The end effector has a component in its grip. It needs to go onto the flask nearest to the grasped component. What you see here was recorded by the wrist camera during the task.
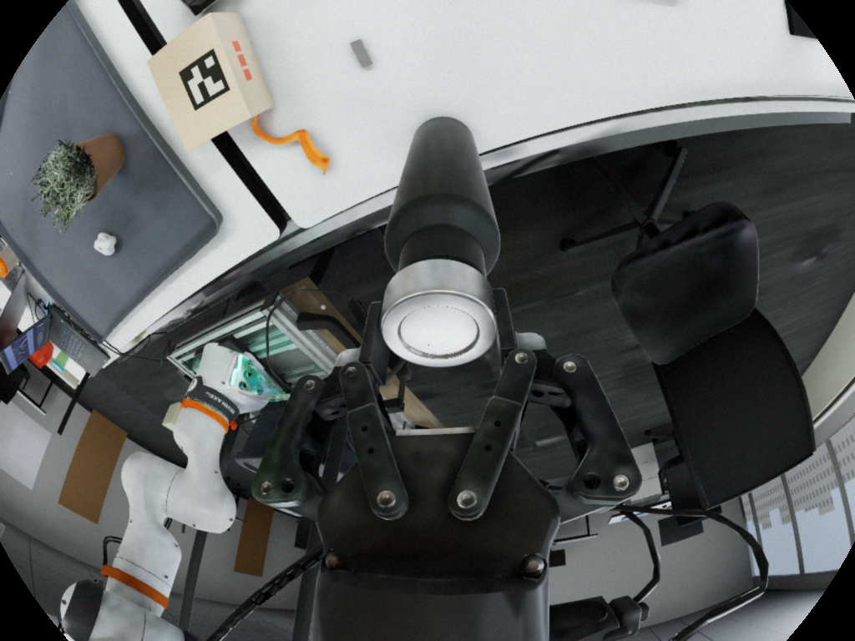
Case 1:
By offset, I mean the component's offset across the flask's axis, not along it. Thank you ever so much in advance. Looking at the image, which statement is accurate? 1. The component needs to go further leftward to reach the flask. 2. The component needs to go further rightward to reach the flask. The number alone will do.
2

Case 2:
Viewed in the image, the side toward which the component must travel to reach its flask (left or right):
Right

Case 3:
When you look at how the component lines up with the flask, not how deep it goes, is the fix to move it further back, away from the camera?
No
